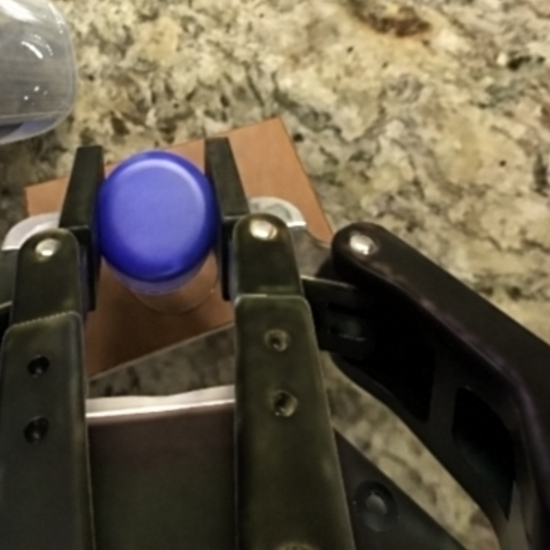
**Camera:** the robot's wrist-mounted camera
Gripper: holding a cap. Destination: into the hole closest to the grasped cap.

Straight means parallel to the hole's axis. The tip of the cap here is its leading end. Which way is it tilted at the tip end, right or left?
right
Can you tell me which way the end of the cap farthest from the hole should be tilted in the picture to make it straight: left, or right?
Right
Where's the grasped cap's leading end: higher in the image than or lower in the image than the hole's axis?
lower
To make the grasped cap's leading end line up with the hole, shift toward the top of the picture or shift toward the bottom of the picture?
up
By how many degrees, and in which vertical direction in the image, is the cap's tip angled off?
3° up
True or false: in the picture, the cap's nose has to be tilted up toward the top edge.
False
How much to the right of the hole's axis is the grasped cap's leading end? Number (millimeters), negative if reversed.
-7
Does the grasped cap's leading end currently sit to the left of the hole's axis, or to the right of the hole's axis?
left
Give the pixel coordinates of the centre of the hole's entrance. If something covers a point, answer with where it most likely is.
(172, 253)
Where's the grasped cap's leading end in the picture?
(156, 228)
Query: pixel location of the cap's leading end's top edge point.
(158, 171)
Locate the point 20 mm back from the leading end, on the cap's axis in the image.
(155, 211)
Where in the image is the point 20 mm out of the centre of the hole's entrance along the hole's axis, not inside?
(177, 237)
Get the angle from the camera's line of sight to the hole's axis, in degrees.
13 degrees
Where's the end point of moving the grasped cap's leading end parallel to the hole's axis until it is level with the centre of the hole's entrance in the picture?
(152, 255)
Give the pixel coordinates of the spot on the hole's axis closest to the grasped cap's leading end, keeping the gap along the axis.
(180, 226)
